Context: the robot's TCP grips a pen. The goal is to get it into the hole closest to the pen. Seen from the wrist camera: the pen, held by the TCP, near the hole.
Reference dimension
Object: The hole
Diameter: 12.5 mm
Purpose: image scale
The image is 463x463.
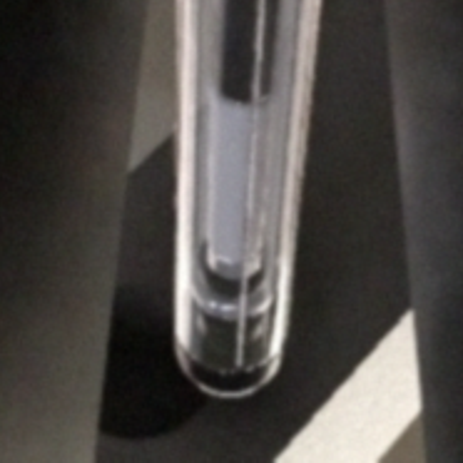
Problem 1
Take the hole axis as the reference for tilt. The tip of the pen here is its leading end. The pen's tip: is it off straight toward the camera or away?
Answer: Toward, by 5°.

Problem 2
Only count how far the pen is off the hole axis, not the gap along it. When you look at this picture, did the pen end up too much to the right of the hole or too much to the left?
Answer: right

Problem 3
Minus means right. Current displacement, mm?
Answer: -7.1 mm
